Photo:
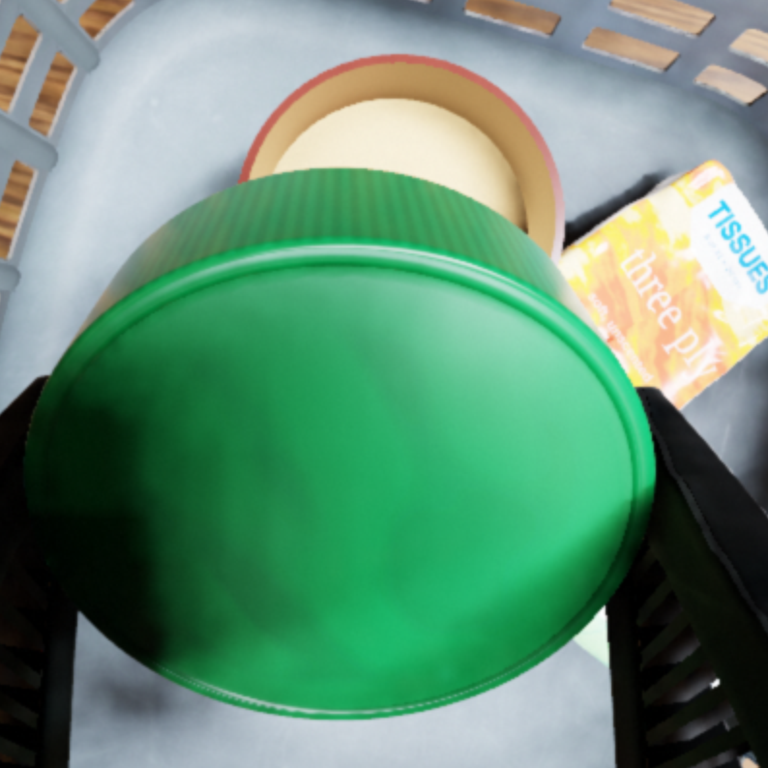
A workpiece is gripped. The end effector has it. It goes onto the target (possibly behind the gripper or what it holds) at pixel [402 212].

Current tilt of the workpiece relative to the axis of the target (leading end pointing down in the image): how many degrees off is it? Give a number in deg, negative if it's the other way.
-26
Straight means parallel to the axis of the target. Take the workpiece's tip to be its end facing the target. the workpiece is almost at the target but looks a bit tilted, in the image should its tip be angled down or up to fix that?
its tip should be angled down.
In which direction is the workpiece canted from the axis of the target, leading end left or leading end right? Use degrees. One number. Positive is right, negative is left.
-1
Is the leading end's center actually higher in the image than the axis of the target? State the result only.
no
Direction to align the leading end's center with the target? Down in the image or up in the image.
up
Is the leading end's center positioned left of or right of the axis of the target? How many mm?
10.4 mm left
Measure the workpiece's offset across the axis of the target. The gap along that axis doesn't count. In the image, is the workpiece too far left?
Yes
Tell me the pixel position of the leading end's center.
(339, 424)
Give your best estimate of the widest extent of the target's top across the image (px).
333
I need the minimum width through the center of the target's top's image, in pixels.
320
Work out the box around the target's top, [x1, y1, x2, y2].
[235, 54, 565, 381]
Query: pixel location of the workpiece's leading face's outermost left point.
(84, 416)
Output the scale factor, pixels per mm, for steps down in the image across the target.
5.6
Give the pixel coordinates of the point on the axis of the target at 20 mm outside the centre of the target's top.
(411, 191)
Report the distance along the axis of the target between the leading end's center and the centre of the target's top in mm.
Hard to tell when looking along the axis: probably 24 to 38 mm. A side view would help.
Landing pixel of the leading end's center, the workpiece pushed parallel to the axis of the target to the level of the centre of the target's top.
(342, 400)
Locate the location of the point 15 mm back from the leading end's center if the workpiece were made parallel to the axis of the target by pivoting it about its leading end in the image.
(337, 442)
